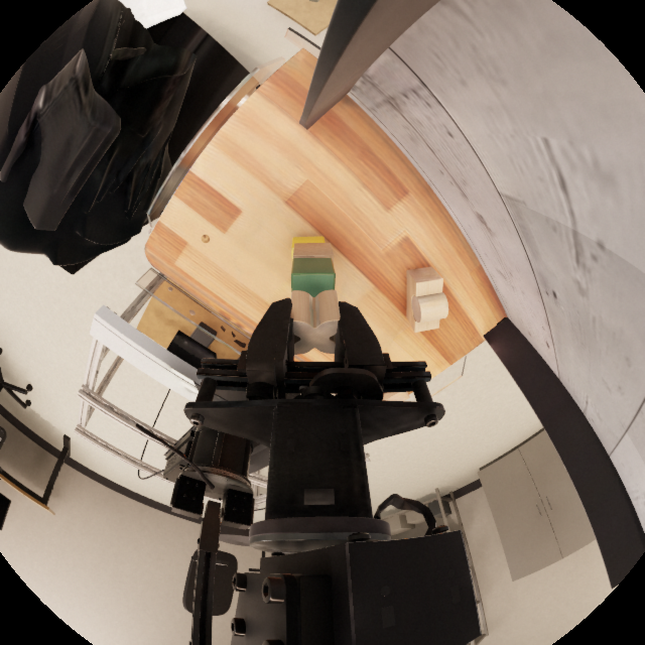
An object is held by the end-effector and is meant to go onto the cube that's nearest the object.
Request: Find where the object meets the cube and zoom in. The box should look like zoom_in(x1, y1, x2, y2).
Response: zoom_in(260, 240, 380, 360)
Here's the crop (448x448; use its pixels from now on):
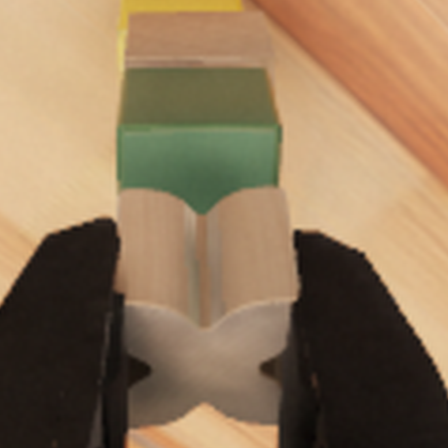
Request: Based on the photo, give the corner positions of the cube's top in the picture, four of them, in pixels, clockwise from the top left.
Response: x=114, y=126, x=283, y=125, x=276, y=268, x=120, y=270
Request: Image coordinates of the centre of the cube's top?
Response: x=198, y=200
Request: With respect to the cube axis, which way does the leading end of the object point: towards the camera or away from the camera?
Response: towards
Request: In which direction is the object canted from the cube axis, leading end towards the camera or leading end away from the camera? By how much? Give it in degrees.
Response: towards, 8 degrees
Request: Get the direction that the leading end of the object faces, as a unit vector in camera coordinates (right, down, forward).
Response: [-0.04, -0.68, 0.73]
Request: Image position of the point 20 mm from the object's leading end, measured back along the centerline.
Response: x=203, y=346
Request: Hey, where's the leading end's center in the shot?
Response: x=200, y=250
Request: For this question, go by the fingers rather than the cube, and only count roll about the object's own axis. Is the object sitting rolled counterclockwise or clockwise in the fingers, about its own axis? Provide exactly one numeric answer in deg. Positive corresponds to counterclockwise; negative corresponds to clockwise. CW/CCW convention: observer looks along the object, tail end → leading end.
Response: +2
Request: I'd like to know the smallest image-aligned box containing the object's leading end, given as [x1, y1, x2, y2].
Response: [113, 184, 287, 311]
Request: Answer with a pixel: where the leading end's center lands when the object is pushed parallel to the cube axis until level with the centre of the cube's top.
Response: x=195, y=164
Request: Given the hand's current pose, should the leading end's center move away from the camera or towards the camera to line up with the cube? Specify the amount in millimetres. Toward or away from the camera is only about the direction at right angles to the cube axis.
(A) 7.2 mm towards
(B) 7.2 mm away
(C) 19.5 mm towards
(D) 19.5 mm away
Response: B
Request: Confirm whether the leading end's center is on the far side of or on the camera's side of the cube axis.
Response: camera's side
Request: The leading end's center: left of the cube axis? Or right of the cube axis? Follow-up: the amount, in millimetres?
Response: left, 0.1 mm
